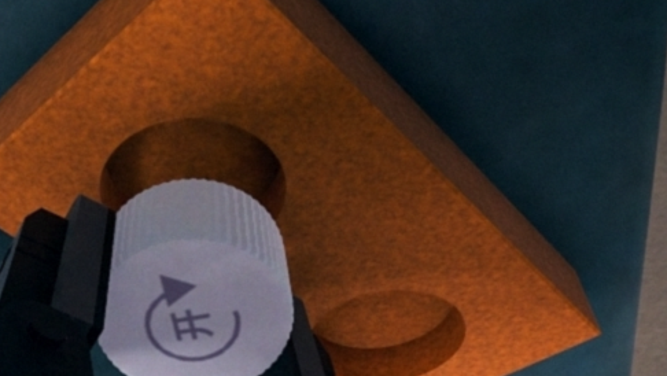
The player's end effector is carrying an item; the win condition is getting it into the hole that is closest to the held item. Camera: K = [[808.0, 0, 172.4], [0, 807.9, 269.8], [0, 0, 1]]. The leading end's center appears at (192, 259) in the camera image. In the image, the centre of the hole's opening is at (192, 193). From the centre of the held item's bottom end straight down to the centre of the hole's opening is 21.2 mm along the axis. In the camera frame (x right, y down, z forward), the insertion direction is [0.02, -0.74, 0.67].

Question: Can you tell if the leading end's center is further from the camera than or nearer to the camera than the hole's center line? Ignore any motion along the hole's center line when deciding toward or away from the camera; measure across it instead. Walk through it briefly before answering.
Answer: Leading end at (192, 259), hole at (192, 193)
Gap along the axis ≈ 21.2 mm
Pushed straight in, it lands at (192, 178)
Its miss has a component of 15.6 px nearer to the camera
Scale that way ≈ 3.88 px/mm
Offset = 15.6 / 3.88 = 4.0 mm
Final answer: nearer
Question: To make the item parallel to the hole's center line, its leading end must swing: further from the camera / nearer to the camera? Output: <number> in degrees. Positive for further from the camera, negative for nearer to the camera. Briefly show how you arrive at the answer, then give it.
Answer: Leading end at (192, 259)
10 mm back along its center line: (192, 292)
If it were straight, that would be at (192, 303)
The difference has a component of 9.6 px nearer to the camera
At about 3.93 px/mm, that's 9.6 / 3.93 = 2.4 mm
Its tail end leans asin(2.4 / 10) = 14° that way, so its leading end points further from the camera
Final answer: -14
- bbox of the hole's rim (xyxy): [99, 118, 285, 257]
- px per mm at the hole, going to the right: 5.1
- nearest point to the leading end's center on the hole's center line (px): (192, 274)
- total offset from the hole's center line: 4.0 mm
